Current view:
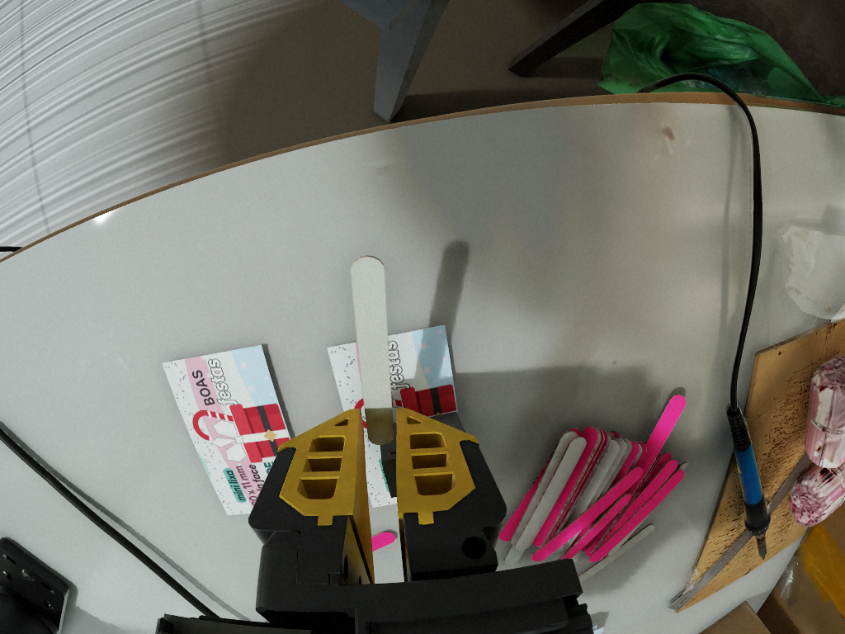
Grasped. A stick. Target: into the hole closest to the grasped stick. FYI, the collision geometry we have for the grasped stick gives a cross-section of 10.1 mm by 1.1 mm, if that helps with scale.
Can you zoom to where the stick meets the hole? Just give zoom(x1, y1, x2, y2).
zoom(330, 360, 450, 480)
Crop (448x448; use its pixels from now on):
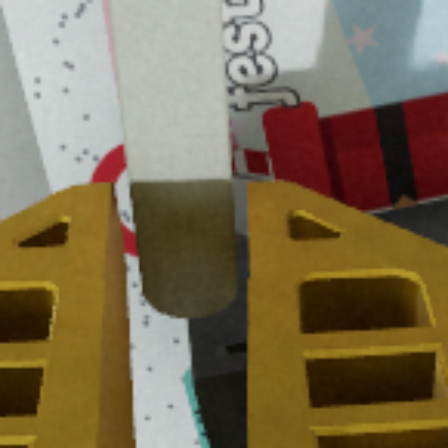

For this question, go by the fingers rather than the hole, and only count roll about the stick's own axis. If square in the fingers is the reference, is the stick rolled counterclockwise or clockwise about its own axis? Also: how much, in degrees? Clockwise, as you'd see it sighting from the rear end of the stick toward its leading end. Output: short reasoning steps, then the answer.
Across its leading end, its midline runs from (159, 317) to (226, 312)
Square in the fingers, that would run from (159, 316) to (226, 313)
So it's rolled about 2° counterclockwise
Answer: counterclockwise, 2°

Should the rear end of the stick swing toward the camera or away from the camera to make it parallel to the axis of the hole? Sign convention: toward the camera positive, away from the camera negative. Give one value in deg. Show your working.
If it were straight, the stick would be seen about 56° from end-on
It's seen about 40° from end-on
Its rear end leans 56 - 40 = 16° toward the camera, so its leading end points away from the camera
Answer: -16

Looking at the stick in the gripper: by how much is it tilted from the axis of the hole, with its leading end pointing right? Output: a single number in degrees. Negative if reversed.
-6

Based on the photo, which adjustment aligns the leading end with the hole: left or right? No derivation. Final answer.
right

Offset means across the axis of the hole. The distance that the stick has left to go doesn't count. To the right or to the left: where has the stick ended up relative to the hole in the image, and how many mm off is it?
To the left, 7.9 mm

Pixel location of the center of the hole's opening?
(275, 340)

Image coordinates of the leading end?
(193, 315)

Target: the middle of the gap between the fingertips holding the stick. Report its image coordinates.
(186, 227)

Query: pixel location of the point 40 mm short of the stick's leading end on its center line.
(167, 28)

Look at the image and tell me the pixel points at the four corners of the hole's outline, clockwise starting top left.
(225, 345), (323, 326), (325, 335), (226, 355)

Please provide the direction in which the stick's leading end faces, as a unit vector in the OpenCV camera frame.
[0.00, 0.84, 0.55]

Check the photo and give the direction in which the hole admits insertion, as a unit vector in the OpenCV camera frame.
[0.16, 0.94, 0.31]

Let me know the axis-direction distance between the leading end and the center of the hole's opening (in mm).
5.4 mm

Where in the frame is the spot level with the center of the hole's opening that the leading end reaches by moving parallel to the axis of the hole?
(203, 355)

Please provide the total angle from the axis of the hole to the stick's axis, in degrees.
17°
